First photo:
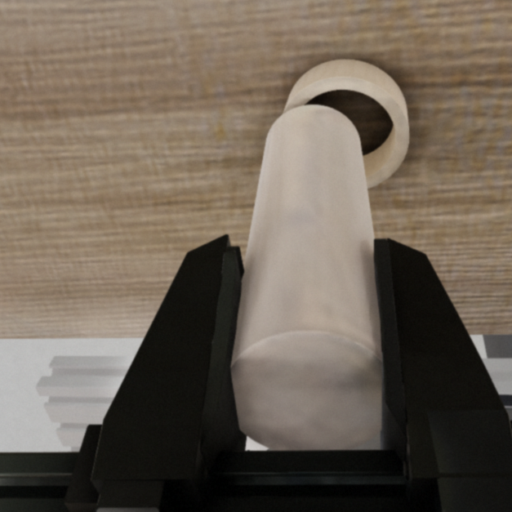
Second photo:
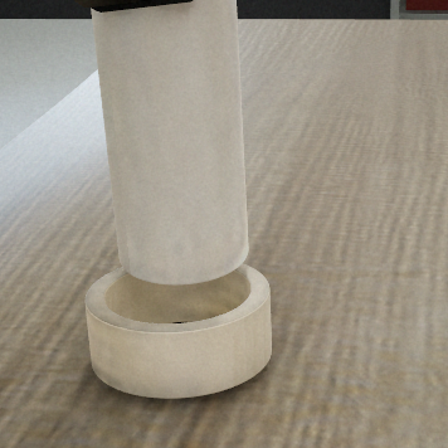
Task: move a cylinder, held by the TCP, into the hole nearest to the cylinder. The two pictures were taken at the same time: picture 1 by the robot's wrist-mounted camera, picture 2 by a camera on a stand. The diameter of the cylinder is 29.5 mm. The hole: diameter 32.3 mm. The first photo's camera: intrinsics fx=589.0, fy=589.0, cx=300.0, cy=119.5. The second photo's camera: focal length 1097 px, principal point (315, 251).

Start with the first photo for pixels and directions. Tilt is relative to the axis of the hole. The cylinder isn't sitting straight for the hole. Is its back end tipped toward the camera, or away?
Toward
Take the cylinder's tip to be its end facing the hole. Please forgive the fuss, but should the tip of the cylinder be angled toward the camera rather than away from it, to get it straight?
Yes
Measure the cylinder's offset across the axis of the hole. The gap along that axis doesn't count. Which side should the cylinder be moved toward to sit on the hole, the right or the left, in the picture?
right
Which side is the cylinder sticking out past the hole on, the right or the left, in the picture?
left
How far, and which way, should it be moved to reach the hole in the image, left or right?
9 mm right
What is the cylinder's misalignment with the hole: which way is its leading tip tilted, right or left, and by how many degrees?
Left, 5 degrees
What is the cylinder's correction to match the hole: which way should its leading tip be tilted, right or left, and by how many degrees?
Right, 5 degrees
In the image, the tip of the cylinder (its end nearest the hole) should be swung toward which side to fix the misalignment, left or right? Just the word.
right
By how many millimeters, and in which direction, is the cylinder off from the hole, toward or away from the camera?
3 mm away from the camera
